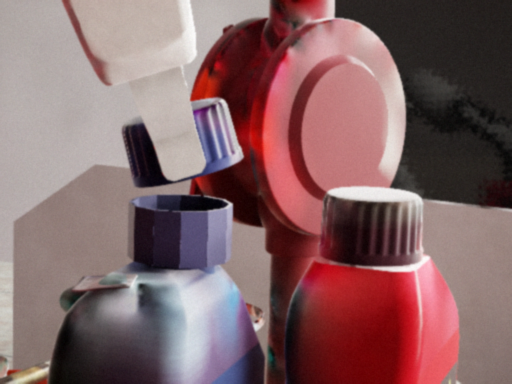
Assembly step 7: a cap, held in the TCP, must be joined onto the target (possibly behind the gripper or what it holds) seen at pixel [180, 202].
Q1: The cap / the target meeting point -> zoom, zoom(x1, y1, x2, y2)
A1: zoom(120, 90, 300, 270)
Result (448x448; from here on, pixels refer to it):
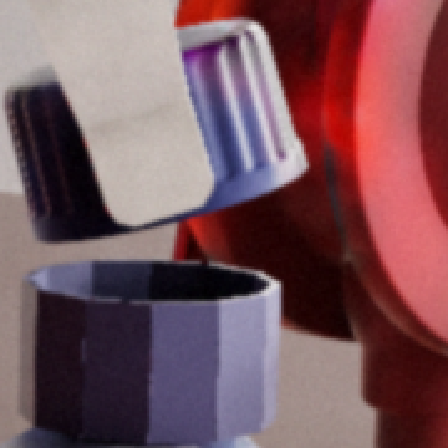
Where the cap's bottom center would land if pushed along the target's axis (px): (168, 259)
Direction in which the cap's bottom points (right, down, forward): [0.24, 0.95, 0.18]
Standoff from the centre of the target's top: 10.2 mm
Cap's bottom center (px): (170, 200)

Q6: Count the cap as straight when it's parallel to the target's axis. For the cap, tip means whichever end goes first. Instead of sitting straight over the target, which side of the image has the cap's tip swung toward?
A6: Right

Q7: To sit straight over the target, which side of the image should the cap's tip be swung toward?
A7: Left

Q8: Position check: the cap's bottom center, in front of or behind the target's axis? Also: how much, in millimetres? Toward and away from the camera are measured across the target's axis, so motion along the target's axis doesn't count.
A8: Hard to tell from this view: somewhere between 13.0 mm behind and 24.0 mm behind. I'd look again from closer, or from another side.
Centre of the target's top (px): (151, 280)
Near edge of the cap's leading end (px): (170, 223)

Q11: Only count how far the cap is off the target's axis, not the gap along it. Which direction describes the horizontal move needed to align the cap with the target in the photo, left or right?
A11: Left

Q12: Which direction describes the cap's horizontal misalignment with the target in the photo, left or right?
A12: Right
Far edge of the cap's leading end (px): (170, 180)
